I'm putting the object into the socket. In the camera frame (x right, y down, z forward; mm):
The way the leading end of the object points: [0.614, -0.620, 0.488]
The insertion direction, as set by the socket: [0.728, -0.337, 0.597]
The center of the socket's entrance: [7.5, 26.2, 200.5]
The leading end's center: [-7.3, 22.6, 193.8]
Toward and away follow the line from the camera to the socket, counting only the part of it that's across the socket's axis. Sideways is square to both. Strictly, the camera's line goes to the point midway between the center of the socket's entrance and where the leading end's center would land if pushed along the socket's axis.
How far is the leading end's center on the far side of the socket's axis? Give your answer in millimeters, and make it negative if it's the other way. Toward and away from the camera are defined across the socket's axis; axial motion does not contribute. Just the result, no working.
1
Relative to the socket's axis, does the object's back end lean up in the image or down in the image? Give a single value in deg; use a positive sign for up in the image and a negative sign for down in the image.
-17
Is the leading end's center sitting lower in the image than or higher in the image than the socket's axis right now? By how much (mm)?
10 mm higher
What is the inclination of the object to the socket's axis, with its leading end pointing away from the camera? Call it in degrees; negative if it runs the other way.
-8
